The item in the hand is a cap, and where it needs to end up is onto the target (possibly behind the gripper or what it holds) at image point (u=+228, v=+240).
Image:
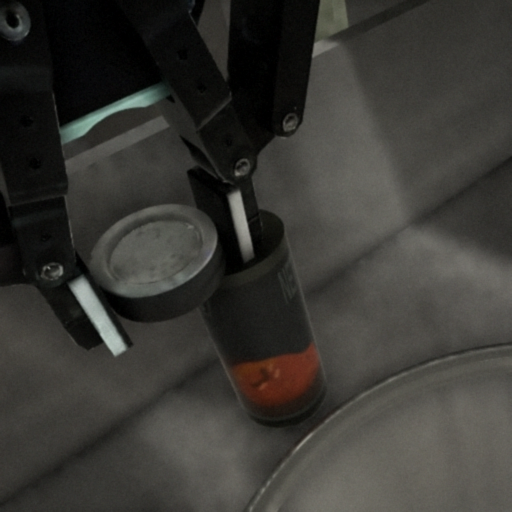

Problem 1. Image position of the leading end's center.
[165, 273]

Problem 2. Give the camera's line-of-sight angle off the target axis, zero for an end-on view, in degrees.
57

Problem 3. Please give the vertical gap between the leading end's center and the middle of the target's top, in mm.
4.1

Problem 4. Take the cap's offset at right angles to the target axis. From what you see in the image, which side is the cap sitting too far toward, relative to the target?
The left

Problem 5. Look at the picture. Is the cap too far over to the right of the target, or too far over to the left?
left

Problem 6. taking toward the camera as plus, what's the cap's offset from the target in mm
+10.8 mm

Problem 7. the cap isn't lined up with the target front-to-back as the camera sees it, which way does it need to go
back, away from the camera

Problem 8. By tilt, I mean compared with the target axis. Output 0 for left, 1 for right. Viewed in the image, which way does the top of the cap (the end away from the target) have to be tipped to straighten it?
0

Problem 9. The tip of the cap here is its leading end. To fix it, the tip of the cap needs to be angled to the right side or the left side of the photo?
It needs to be angled to the right side.

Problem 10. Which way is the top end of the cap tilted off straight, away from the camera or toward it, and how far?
Toward the camera, 9 degrees
